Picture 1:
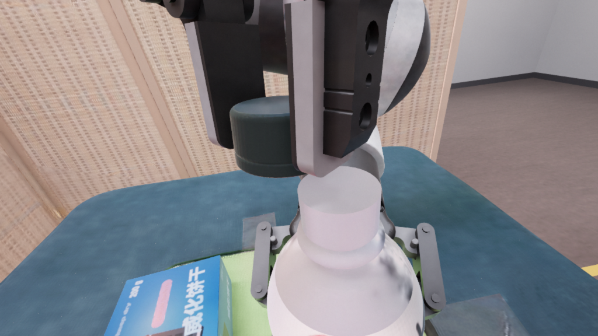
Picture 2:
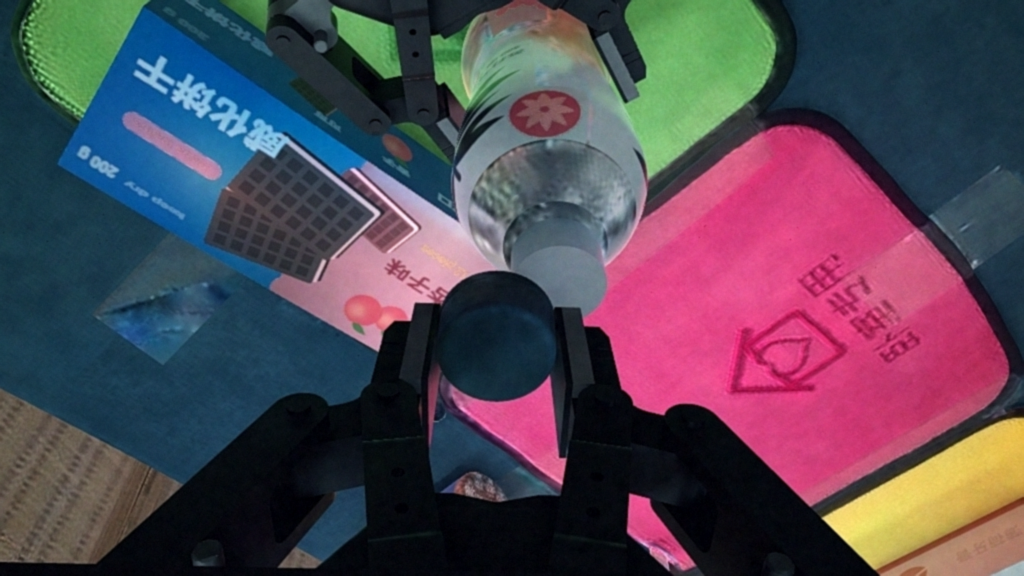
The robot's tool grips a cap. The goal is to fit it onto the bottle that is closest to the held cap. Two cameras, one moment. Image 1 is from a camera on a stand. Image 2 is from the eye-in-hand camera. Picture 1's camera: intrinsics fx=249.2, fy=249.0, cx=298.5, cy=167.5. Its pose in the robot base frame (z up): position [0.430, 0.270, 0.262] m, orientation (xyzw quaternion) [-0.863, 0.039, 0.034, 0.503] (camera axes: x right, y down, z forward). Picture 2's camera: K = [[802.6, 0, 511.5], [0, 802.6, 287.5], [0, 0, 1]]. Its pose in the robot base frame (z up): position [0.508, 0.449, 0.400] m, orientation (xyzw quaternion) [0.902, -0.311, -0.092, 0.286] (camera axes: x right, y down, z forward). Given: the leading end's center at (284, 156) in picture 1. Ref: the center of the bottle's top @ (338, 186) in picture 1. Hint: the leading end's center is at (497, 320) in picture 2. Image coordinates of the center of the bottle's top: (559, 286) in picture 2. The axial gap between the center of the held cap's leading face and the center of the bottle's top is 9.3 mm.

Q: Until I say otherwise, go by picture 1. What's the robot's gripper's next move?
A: Tilt the cap's rear end 2.8 deg left and 4.0 deg closer to the camera, pivoting on its leading end. Shift the cap 16.9 mm right and 6.5 mm closer to the camera. Then slide it straight on.
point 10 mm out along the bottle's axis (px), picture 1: (337, 159)
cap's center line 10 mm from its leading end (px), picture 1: (282, 127)
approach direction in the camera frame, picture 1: [0.10, 0.87, 0.49]
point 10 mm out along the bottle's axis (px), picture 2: (561, 307)
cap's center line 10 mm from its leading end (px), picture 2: (496, 340)
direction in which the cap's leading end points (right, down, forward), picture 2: [-0.01, -0.50, 0.87]
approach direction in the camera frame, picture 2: [-0.01, -0.57, 0.82]
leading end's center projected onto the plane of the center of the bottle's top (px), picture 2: (497, 300)
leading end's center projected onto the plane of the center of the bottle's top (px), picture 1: (287, 179)
